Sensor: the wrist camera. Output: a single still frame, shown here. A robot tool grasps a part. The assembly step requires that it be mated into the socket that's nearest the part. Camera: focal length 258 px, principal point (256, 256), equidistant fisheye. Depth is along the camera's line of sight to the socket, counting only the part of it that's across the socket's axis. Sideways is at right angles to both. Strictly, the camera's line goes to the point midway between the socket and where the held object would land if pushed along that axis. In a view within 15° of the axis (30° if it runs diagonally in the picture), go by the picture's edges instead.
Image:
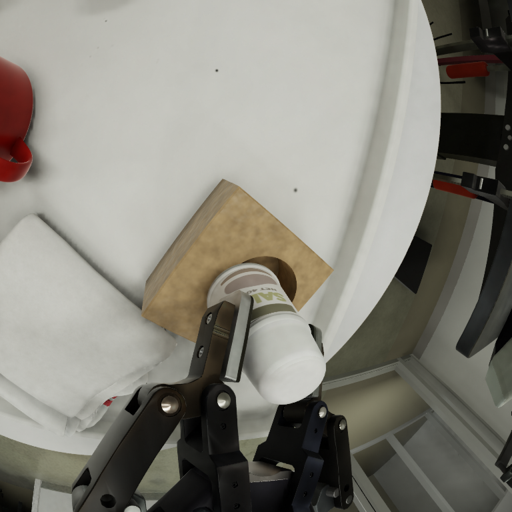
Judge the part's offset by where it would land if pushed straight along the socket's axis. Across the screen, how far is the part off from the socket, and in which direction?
9.4 mm to the left
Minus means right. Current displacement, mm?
9.4 mm
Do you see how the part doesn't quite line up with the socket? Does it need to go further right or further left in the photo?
It needs to go further right.
